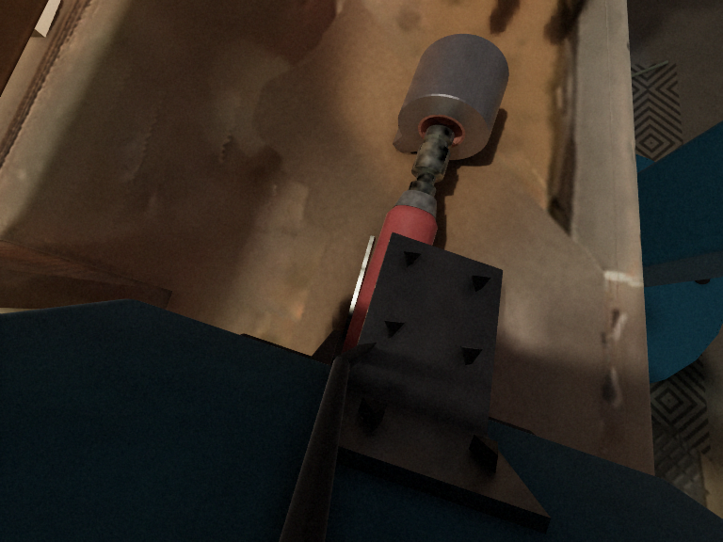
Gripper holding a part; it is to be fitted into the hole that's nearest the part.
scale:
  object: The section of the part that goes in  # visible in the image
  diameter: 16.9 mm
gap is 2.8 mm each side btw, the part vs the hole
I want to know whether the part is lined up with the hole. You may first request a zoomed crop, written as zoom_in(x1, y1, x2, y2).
zoom_in(340, 60, 500, 220)
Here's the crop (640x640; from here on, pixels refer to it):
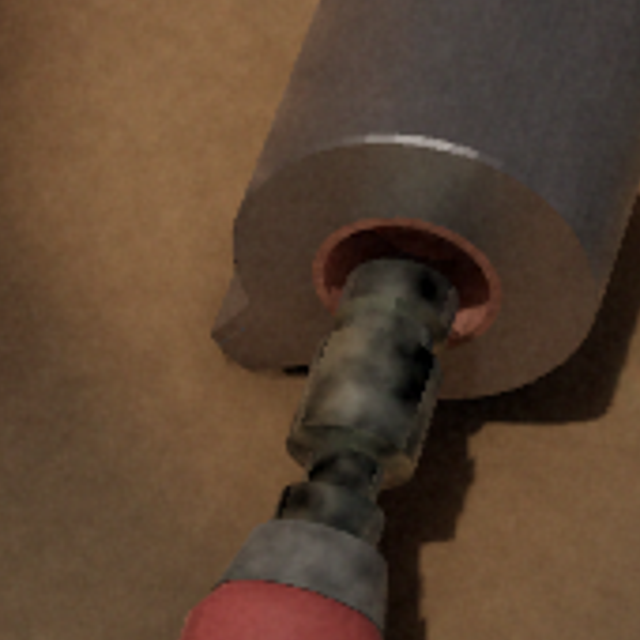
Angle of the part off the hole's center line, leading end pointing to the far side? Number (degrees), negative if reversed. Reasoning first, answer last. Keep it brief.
If it were straight, the part would be seen about 54° from end-on
It's seen about 58° from end-on
Its tail end leans 58 - 54 = 4° to the far side, so its leading end points to the near side
Answer: -4
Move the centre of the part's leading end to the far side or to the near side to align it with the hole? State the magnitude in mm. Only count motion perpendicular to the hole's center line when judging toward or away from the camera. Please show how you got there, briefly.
Leading end at x=403, y=289, hole at x=404, y=288
Gap along the axis ≈ 1.8 mm
Pushed straight in, it lands at x=408, y=277
Its miss has a component of 12.4 px to the near side
Scale that way ≈ 5.16 px/mm
Offset = 12.4 / 5.16 = 2.4 mm
Answer: far side, 2.4 mm
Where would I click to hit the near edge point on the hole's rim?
x=425, y=230
